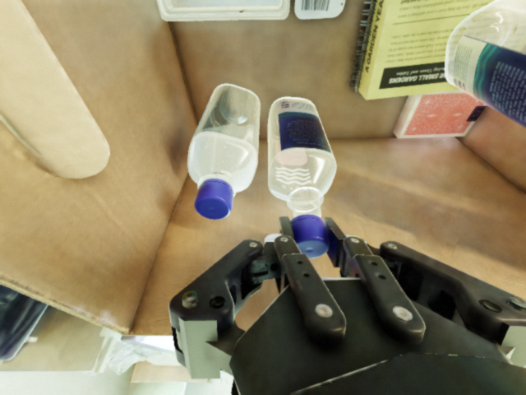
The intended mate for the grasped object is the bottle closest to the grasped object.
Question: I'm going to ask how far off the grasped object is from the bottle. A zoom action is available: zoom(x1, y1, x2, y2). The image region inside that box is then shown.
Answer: zoom(240, 170, 340, 270)
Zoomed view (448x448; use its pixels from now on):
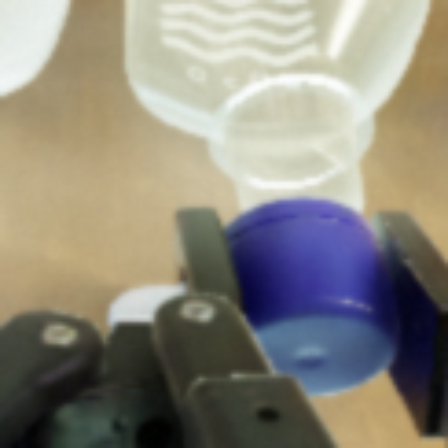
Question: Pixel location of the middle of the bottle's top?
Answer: (302, 208)
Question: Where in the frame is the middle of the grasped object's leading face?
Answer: (293, 247)
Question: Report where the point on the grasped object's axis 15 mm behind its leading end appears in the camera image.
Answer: (304, 321)
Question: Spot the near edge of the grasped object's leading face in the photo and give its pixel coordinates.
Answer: (283, 195)
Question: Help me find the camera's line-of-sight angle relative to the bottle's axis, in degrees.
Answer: 52.6
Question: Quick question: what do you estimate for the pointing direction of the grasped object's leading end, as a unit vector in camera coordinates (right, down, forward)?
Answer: [0.02, -0.71, 0.70]
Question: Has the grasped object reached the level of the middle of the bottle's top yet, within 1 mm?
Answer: no
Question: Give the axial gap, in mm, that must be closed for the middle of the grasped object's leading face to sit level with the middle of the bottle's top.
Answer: 13.3 mm
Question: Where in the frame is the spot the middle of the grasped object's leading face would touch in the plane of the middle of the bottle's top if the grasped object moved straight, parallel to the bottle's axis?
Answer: (283, 188)
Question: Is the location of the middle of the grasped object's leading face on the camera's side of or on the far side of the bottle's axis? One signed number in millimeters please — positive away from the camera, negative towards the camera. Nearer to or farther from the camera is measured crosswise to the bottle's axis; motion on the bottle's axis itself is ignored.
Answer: -6.7
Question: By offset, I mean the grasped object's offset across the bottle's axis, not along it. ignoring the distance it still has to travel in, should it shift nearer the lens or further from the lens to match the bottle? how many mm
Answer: further from the lens, 6.7 mm
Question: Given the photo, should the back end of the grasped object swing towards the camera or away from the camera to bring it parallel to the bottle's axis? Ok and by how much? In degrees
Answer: 1.3 degrees away
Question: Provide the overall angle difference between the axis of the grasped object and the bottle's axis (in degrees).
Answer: 1.3
